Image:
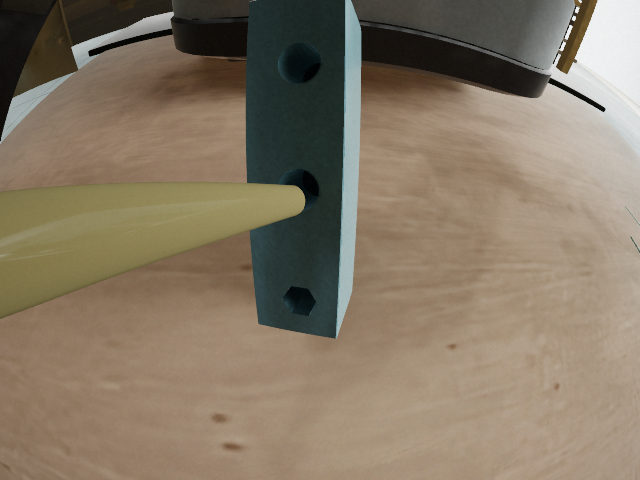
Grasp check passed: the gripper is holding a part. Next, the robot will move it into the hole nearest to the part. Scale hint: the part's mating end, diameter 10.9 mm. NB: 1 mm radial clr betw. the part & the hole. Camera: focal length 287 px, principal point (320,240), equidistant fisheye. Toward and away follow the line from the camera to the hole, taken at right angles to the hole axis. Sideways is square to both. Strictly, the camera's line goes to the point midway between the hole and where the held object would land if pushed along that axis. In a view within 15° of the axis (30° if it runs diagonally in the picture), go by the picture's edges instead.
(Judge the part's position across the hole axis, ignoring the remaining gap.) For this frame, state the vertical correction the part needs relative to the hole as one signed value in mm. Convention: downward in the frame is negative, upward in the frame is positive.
+1.8 mm

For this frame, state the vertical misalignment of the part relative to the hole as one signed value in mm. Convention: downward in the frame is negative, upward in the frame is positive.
-1.8 mm

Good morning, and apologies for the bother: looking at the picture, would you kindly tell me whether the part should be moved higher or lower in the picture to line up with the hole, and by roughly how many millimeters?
Higher, by 1.8 mm

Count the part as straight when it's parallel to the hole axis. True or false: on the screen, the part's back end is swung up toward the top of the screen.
True

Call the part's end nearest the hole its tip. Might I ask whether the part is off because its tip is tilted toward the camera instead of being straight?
Yes

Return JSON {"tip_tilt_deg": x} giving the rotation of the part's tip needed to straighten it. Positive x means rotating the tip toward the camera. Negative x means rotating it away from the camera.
{"tip_tilt_deg": -6}

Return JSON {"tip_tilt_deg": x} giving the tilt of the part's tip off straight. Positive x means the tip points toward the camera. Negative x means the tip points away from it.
{"tip_tilt_deg": 6}
